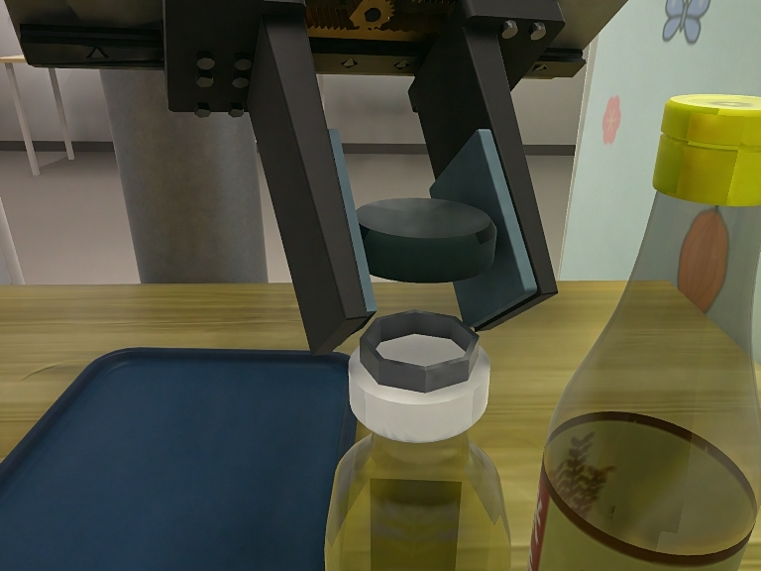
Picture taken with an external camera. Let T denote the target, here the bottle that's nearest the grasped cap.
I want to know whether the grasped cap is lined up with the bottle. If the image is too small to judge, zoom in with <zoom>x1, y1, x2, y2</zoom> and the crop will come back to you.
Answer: <zoom>320, 180, 590, 450</zoom>
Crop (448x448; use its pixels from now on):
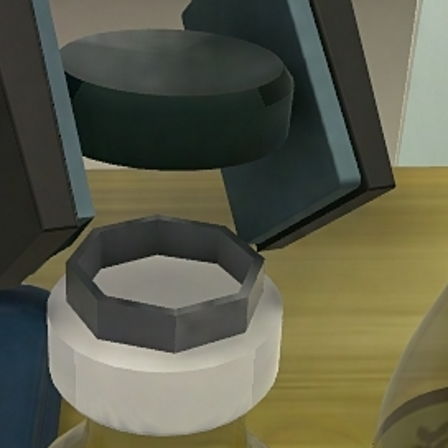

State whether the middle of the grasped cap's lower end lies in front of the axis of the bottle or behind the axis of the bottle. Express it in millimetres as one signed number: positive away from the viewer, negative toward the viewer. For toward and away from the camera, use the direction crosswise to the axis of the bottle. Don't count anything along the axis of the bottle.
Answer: 2

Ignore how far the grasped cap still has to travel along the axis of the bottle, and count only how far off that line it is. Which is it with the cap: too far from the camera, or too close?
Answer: Too far from the camera, 2 mm.

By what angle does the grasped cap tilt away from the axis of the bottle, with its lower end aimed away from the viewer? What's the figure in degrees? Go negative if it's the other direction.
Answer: -1

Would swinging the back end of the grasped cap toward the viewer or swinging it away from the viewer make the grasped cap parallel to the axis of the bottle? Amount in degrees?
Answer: 1° toward

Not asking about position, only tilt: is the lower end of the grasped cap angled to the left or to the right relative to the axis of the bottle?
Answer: left
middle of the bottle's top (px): (165,260)
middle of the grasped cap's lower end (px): (163,125)
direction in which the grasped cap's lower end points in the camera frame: [-0.06, 0.91, 0.41]
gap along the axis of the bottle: 19 mm
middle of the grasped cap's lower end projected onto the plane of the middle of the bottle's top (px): (160,253)
